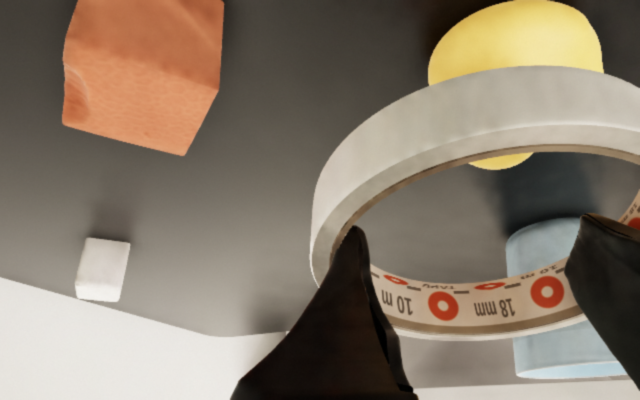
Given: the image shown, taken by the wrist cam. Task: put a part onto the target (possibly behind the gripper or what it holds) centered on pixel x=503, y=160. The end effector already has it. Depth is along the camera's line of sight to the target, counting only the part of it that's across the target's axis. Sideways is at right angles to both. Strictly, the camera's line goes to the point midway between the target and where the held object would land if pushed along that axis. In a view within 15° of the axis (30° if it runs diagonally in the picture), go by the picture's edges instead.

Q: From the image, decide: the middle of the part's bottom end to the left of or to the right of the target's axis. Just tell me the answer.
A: Left
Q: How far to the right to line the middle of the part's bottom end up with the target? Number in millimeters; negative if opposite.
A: 9
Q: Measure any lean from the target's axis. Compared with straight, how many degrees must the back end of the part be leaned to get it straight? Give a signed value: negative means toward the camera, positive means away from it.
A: +13°
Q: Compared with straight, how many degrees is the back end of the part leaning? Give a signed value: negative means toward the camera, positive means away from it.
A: -13°
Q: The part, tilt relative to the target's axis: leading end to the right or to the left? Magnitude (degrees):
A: Left, 3°
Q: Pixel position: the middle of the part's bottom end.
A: (478, 209)
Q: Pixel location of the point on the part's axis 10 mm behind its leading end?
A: (487, 240)
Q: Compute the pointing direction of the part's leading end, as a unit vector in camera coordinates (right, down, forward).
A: [0.03, -0.76, 0.65]
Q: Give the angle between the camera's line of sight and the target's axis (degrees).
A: 61°
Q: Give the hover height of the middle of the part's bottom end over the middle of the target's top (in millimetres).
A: 15 mm
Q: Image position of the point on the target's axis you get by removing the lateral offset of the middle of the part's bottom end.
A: (514, 207)
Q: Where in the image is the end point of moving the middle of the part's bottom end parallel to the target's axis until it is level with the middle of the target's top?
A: (469, 163)
